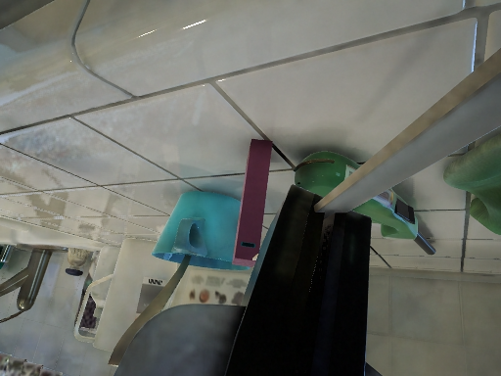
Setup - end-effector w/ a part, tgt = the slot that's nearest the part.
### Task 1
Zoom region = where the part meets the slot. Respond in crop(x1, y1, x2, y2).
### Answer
crop(210, 210, 310, 310)
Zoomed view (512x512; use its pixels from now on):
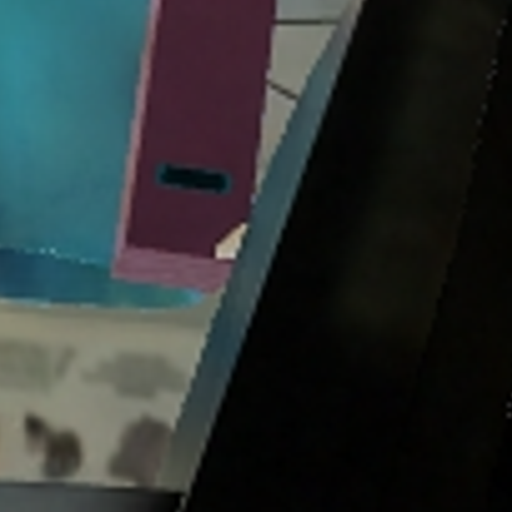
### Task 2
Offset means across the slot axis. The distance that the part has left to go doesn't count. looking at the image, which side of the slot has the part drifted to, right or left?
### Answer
right
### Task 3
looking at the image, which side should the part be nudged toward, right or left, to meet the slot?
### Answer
left
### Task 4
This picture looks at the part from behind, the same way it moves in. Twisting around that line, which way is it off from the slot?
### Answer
Counterclockwise.
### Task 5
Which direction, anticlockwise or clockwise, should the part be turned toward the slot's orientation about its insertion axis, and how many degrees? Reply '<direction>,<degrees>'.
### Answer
clockwise,12
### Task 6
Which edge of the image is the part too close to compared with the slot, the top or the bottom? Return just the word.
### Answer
bottom
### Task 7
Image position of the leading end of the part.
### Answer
(245, 250)
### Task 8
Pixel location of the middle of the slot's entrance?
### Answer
(193, 178)
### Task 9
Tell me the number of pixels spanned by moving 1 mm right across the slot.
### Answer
8.9
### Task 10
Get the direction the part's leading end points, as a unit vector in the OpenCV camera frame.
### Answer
[-0.07, 0.26, 0.96]
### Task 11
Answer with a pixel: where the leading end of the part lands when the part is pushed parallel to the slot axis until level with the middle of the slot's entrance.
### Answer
(237, 258)
